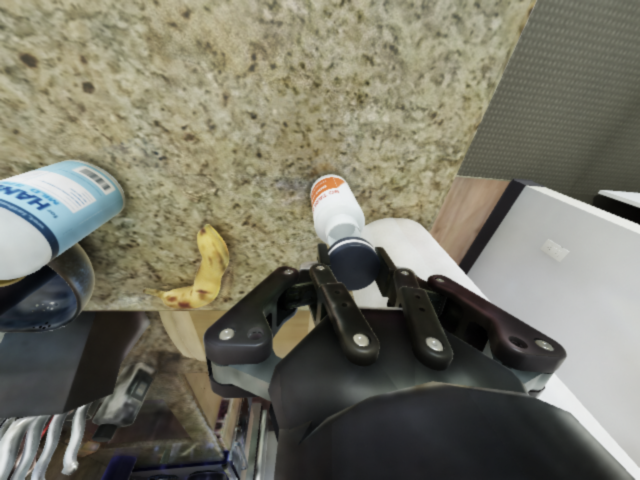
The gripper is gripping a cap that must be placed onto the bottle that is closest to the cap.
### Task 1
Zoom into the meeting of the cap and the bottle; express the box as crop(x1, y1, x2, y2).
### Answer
crop(300, 190, 400, 290)
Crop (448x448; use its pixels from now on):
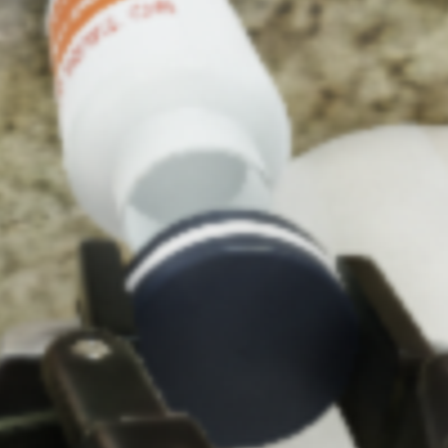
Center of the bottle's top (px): [197, 212]
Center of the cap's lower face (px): [226, 310]
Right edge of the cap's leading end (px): [338, 277]
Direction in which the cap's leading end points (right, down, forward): [-0.02, -0.44, 0.90]
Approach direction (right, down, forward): [-0.09, -0.57, 0.82]
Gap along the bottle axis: 0.0332 m
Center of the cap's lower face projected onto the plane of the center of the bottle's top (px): [192, 205]
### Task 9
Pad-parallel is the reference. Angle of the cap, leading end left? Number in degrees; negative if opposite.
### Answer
0
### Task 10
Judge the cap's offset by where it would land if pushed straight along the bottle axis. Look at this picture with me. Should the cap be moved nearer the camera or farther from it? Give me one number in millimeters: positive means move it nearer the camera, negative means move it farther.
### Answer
-2.2 mm
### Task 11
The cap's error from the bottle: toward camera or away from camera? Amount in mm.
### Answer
Toward camera, 2.2 mm.
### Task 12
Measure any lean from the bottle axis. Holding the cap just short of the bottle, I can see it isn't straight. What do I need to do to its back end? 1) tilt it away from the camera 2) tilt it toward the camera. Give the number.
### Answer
1
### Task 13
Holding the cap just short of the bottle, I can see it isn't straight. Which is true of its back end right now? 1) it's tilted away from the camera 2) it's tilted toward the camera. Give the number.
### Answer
2
